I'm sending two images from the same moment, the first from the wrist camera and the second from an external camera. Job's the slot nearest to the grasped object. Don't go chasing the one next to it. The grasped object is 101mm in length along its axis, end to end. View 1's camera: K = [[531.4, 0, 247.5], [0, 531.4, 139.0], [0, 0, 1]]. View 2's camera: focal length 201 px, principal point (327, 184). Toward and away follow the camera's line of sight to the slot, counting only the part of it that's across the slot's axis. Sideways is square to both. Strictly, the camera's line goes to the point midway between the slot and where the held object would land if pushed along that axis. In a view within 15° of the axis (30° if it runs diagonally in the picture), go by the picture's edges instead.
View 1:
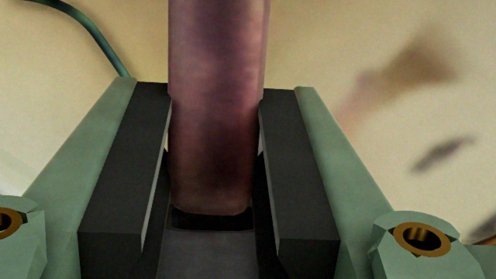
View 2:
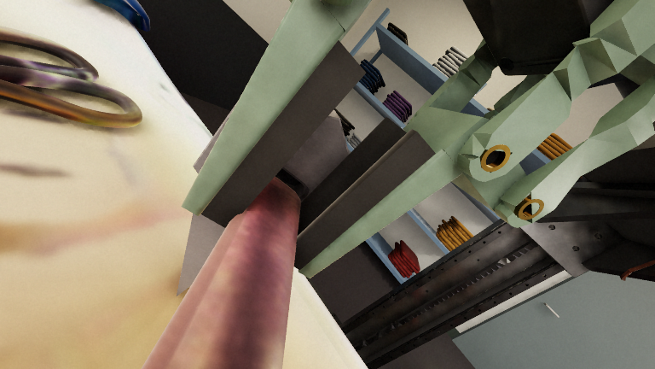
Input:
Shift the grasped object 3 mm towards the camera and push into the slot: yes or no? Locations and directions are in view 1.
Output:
Yes. It's already straight, so go ahead.
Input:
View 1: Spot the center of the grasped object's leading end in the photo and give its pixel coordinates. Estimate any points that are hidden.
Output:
(213, 209)
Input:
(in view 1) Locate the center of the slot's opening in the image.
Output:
(214, 217)
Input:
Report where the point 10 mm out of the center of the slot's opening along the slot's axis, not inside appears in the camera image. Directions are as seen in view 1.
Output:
(216, 176)
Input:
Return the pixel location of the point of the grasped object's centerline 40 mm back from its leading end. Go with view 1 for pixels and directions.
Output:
(219, 28)
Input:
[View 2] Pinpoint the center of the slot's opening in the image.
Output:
(281, 182)
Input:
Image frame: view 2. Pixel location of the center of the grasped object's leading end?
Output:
(278, 187)
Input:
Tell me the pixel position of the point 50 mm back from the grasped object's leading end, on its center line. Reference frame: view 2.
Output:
(233, 328)
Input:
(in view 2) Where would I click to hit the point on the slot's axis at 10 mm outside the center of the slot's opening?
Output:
(277, 195)
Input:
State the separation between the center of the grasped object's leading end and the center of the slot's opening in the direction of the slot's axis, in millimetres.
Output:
0 mm
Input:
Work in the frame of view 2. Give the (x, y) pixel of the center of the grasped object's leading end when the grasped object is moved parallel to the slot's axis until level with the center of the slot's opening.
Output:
(278, 187)
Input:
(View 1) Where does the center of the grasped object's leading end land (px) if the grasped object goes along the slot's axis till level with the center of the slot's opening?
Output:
(213, 210)
